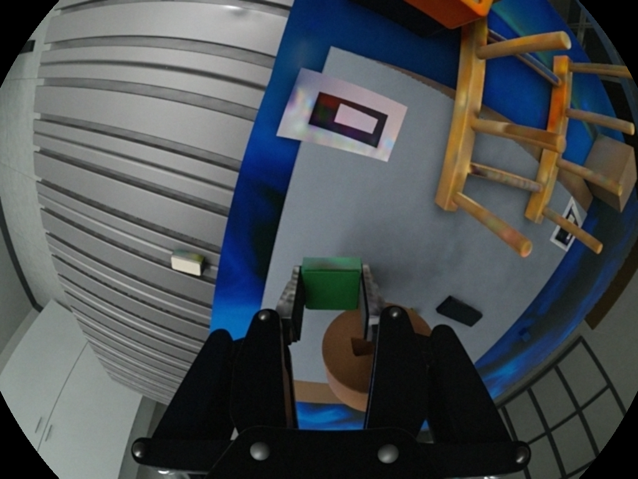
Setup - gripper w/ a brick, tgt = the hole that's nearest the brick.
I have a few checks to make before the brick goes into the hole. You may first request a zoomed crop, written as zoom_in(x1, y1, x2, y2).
zoom_in(200, 210, 400, 410)
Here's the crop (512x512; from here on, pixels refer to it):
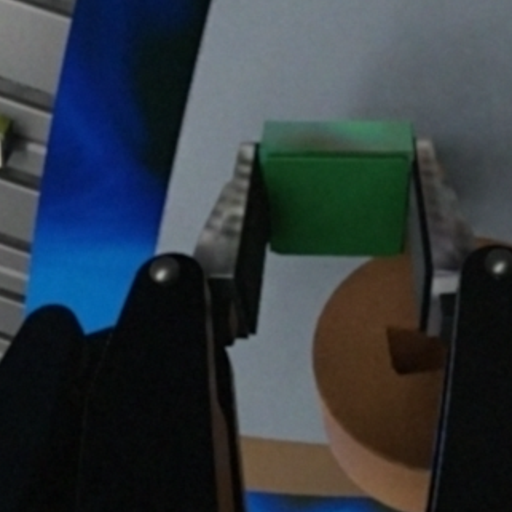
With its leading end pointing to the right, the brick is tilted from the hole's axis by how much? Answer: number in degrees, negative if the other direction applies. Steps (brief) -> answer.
Leading end at [337, 242]
30 mm back along its center line: [337, 144]
If it were straight, that would be at [326, 143]
The difference has a component of 11.0 px to the right
At about 4.77 px/mm, that's 11.0 / 4.77 = 2.3 mm
Its rear end leans asin(2.3 / 30) = 4° that way, so its leading end points to the left
So: -4
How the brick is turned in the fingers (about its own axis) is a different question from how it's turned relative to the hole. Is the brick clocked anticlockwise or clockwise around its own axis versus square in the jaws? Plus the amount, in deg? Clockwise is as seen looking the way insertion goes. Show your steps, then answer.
Across its leading end, its midline runs from [270, 240] to [403, 242]
Square in the fingers, that would run from [270, 241] to [403, 241]
So it's rolled about 1° clockwise
So: clockwise, 1°
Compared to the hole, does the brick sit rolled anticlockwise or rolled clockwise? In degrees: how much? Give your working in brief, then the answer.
Across its leading end, its midline runs from [270, 240] to [403, 242]
Matched to the hole, that would run from [270, 245] to [402, 238]
So it's rolled about 6° clockwise
So: clockwise, 6°
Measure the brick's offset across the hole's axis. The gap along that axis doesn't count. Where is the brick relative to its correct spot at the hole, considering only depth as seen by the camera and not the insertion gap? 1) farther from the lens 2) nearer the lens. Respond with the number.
1
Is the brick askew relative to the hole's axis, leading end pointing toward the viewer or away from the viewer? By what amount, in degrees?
0°
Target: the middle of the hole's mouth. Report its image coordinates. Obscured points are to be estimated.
[460, 339]
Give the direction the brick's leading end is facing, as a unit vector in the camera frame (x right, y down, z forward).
[0.03, 0.85, 0.53]
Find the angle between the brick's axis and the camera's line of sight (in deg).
42°
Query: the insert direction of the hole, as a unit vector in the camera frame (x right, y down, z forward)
[0.11, 0.85, 0.52]
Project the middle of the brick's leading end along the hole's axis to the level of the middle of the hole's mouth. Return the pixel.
[343, 302]
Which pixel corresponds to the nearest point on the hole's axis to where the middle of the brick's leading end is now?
[467, 281]
